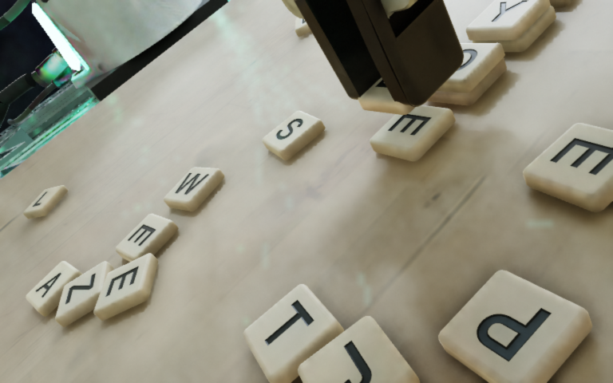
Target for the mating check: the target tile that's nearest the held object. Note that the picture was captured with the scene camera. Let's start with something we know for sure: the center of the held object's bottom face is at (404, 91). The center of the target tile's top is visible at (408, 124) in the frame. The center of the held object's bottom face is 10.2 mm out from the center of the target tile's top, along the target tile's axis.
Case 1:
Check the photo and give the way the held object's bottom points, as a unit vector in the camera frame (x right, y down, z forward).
[0.48, 0.72, 0.51]
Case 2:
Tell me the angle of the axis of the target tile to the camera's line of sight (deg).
60 degrees
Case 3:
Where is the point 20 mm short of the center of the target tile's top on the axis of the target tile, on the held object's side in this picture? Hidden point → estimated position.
(379, 67)
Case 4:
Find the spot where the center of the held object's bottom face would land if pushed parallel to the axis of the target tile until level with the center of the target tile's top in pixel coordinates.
(418, 120)
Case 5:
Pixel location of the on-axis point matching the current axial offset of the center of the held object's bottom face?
(394, 96)
